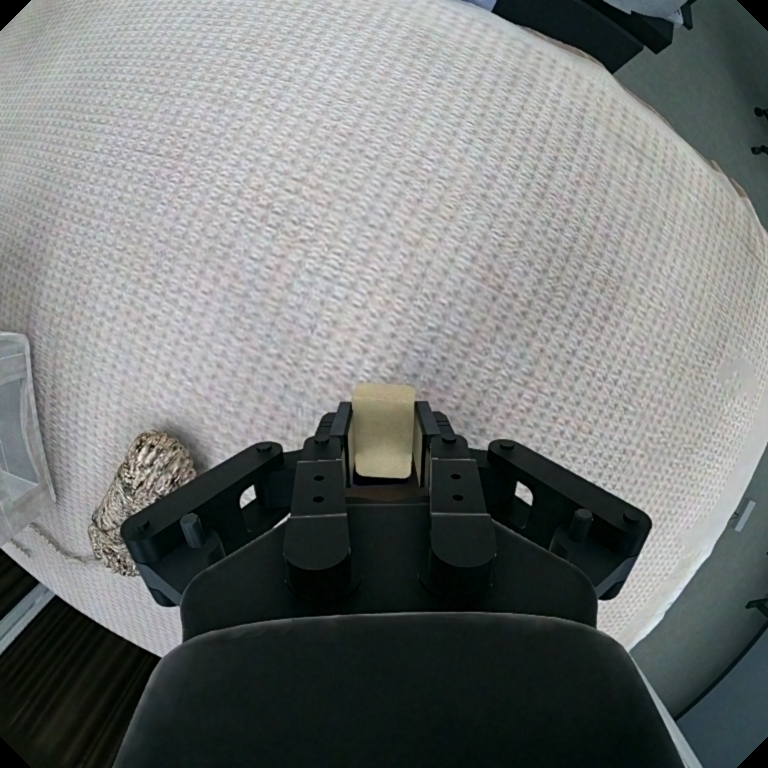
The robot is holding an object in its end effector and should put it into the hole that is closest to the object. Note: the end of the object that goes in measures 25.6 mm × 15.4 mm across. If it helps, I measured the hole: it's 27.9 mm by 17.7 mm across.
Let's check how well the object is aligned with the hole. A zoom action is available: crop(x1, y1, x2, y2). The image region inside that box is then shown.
crop(300, 370, 450, 520)
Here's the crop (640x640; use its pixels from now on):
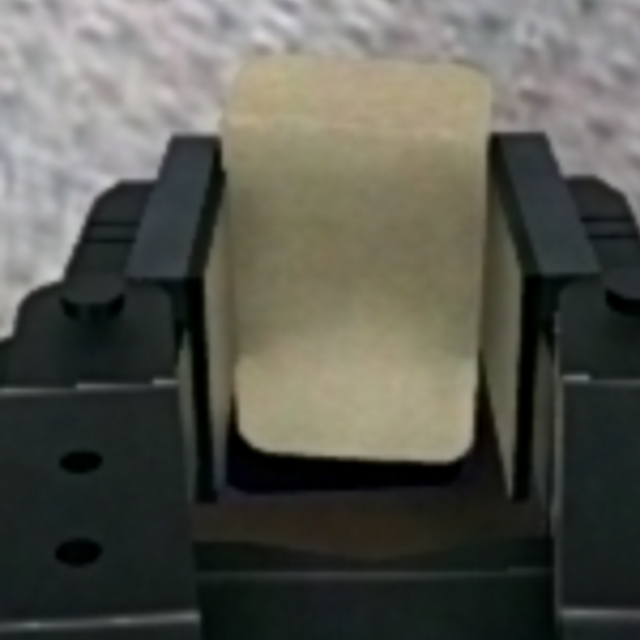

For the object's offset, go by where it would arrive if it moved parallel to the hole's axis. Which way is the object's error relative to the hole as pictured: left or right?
Right

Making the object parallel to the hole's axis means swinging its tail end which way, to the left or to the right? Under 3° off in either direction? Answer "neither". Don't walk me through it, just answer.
neither

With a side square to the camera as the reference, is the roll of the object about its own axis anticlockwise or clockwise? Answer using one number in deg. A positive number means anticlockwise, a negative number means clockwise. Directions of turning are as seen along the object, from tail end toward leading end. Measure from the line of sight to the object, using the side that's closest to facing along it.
-6

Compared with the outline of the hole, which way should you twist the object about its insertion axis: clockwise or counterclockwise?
Twist it counterclockwise.

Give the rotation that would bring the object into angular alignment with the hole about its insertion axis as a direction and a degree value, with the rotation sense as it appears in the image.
anticlockwise 8 deg

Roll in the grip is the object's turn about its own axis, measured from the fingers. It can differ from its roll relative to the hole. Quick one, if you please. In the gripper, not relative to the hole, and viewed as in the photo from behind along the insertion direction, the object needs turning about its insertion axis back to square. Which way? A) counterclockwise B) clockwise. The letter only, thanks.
A

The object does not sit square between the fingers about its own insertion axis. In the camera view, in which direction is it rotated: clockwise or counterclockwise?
Clockwise

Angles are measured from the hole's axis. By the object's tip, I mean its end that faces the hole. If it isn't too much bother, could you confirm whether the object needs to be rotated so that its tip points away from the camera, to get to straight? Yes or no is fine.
Yes

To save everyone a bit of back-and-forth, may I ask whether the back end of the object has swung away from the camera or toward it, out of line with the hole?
Away

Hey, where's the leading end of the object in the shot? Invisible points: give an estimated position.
x=358, y=417

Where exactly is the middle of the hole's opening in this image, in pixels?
x=343, y=433

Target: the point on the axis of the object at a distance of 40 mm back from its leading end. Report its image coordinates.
x=357, y=105

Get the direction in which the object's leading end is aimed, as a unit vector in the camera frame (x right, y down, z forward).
[0.00, 0.87, 0.49]

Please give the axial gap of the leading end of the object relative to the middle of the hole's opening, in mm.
2.4 mm

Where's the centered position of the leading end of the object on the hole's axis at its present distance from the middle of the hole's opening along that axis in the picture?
x=342, y=417

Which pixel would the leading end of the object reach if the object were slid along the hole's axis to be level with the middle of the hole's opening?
x=358, y=432
